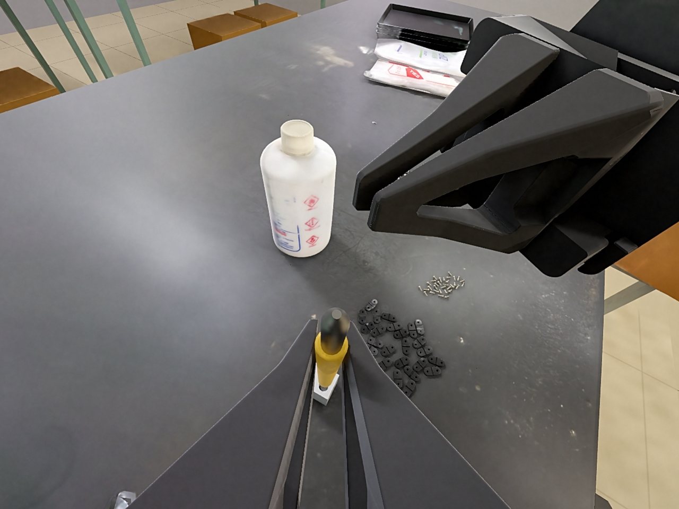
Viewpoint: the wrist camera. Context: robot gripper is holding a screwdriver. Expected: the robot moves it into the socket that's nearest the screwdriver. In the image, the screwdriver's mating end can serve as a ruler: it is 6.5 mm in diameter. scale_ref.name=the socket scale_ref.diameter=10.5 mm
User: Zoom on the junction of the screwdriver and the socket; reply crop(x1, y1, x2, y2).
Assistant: crop(270, 340, 370, 440)
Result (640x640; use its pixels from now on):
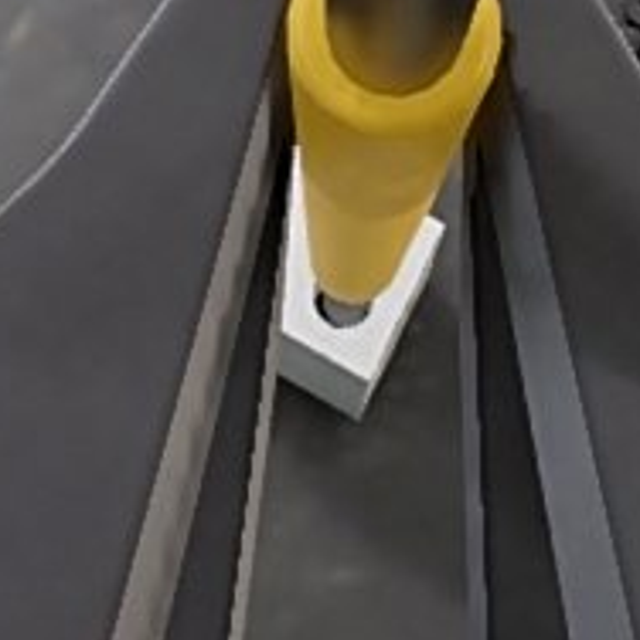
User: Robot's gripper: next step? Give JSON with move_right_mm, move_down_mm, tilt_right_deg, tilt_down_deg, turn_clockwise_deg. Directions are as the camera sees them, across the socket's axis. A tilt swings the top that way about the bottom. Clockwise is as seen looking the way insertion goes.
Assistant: {"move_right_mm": 0.4, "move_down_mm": -6.6, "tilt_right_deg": 1, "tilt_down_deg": -8, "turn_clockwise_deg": 0}
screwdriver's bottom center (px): (346, 304)
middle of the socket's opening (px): (343, 294)
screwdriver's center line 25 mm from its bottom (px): (348, 293)
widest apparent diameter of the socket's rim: 69 px
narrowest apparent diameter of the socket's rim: 62 px
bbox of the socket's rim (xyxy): [311, 260, 375, 329]
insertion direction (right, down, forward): [-0.08, 0.59, 0.80]
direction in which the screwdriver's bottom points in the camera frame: [-0.06, 0.48, 0.88]
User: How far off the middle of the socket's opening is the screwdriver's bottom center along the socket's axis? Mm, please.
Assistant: Can't tell exactly from nearly end-on: roughly 8 to 42 mm. A side view would settle it.
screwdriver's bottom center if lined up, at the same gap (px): (350, 258)
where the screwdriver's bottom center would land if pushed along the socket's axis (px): (340, 337)
